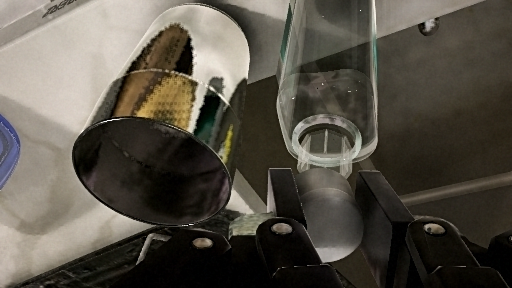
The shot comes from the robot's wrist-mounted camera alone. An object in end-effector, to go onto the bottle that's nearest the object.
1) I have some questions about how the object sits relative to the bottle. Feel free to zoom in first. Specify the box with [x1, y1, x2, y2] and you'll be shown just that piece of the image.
[260, 110, 420, 270]
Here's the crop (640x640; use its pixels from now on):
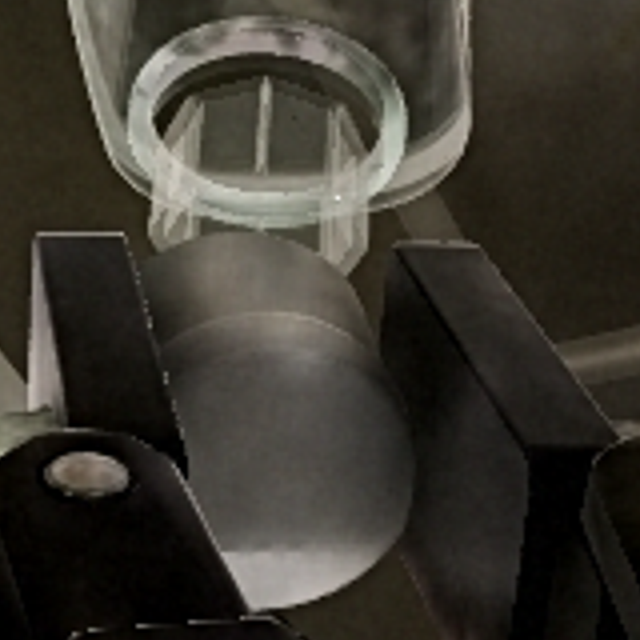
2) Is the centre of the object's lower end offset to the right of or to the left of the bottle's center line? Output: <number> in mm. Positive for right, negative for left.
-1.7
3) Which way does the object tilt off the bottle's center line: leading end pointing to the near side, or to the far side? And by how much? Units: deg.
20° to the far side
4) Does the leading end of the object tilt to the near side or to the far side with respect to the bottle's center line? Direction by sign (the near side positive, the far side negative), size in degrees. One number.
-20
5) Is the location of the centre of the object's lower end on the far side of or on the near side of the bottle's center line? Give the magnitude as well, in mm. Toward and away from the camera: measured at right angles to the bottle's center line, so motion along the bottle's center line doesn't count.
2.8 mm to the far side
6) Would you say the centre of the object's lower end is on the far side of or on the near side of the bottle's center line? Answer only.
far side
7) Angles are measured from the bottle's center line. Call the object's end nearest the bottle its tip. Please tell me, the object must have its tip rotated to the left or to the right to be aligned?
To the right.
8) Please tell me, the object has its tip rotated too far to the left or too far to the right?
Too far to the left.
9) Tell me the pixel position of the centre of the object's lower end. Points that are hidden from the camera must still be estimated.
[227, 354]
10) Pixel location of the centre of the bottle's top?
[256, 242]
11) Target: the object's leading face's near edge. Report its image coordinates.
[226, 229]
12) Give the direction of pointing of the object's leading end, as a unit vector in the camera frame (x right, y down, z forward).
[-0.06, -0.43, 0.90]
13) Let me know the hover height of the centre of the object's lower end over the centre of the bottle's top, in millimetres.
10.0
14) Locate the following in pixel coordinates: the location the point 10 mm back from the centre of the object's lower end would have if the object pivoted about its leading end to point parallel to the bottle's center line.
[219, 453]
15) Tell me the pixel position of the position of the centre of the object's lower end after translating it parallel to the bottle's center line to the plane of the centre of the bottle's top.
[235, 262]
